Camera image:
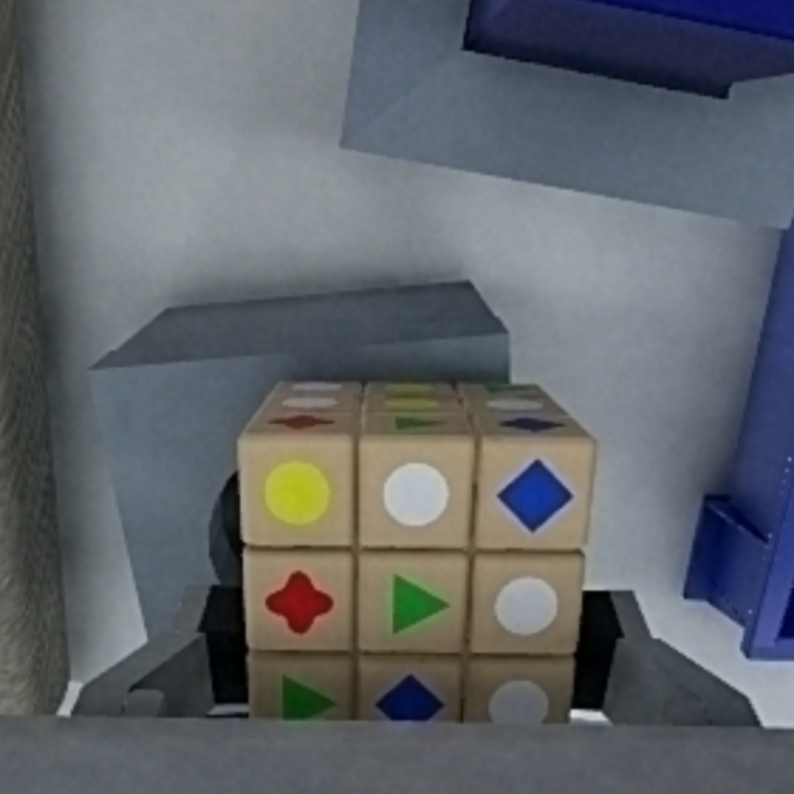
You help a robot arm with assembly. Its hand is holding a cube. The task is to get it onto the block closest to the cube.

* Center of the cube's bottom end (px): (404, 508)
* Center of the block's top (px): (318, 546)
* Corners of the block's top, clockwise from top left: (86, 368), (511, 333), (514, 695), (163, 718)
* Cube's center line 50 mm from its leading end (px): (411, 588)
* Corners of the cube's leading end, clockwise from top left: (276, 380), (540, 382), (521, 625), (283, 621)
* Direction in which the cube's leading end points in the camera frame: [0.02, -0.36, 0.93]
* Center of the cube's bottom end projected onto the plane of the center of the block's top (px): (404, 501)
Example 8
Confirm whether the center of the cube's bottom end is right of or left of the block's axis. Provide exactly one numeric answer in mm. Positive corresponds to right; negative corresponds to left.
20
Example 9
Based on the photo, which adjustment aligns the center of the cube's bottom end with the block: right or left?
Left
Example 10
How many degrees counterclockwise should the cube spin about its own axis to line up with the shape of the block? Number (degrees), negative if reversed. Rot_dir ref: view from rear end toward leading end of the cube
5.0
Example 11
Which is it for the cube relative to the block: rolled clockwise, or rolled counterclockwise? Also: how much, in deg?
Clockwise, 5.0°
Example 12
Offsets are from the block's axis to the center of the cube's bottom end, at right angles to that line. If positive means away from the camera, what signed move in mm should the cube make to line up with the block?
+12 mm
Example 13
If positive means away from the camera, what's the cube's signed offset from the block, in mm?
-12 mm
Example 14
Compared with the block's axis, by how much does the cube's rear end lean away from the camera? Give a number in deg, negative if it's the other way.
-5.4
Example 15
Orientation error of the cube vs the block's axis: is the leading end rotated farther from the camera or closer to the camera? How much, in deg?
Farther, 5.4°
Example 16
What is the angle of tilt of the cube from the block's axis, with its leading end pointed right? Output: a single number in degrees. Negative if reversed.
0.8
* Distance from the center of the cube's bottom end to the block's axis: 23 mm
